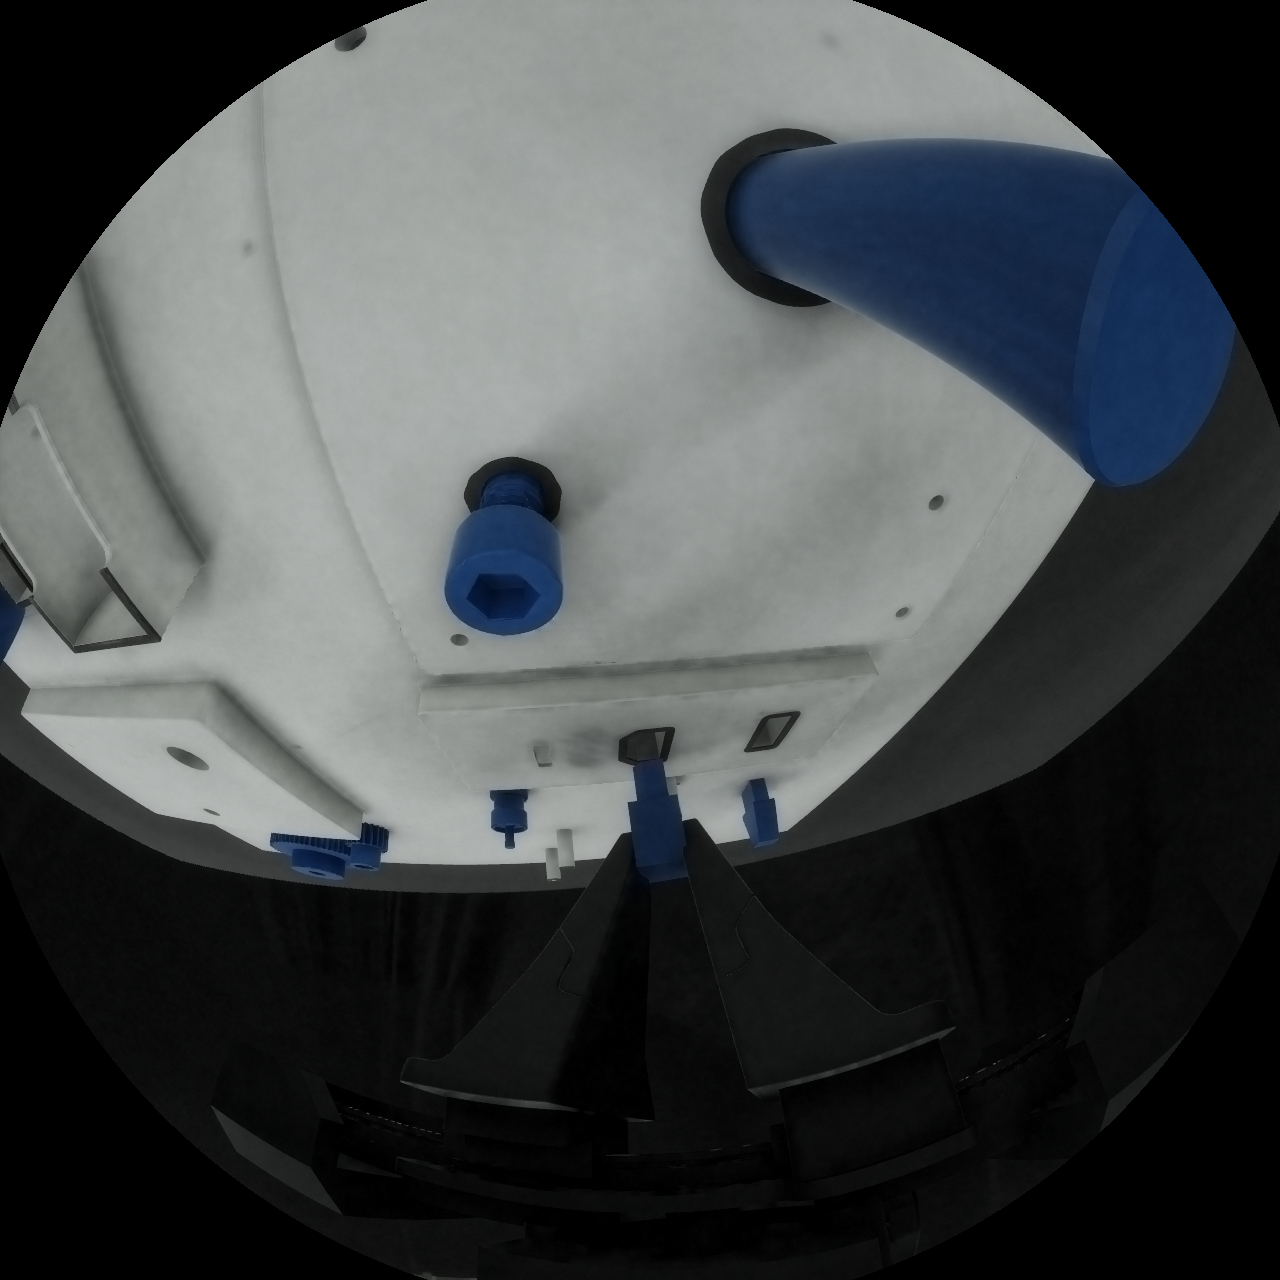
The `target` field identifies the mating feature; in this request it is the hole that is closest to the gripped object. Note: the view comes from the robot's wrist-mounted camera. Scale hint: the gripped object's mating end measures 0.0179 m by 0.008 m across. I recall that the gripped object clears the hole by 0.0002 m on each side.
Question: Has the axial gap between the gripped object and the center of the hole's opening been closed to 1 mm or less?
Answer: no
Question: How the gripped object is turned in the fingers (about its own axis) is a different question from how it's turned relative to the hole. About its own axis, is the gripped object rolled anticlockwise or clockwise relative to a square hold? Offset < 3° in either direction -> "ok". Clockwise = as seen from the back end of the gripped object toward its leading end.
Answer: clockwise
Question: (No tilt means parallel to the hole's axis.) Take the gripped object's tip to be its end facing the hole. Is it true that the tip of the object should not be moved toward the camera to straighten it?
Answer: No
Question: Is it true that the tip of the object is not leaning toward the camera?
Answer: Yes
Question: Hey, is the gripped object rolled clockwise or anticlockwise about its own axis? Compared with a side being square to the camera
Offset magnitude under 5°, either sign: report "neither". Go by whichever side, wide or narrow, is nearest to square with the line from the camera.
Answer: neither
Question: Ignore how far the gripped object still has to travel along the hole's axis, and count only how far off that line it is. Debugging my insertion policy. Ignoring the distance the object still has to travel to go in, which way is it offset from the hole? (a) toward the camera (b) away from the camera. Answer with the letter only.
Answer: b
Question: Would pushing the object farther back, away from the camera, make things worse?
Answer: Yes
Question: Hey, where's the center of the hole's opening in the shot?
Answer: (645, 748)
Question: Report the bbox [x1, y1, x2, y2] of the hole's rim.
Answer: [627, 731, 665, 762]
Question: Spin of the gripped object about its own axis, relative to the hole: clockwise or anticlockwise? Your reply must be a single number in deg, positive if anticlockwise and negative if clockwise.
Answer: 8
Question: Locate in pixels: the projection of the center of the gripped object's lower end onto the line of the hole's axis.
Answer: (648, 772)
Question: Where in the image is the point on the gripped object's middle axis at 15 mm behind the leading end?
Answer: (658, 826)
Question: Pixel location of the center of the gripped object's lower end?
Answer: (650, 774)
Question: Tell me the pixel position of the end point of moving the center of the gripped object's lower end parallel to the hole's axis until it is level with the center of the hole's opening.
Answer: (646, 750)
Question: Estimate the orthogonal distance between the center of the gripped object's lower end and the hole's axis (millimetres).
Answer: 1.7
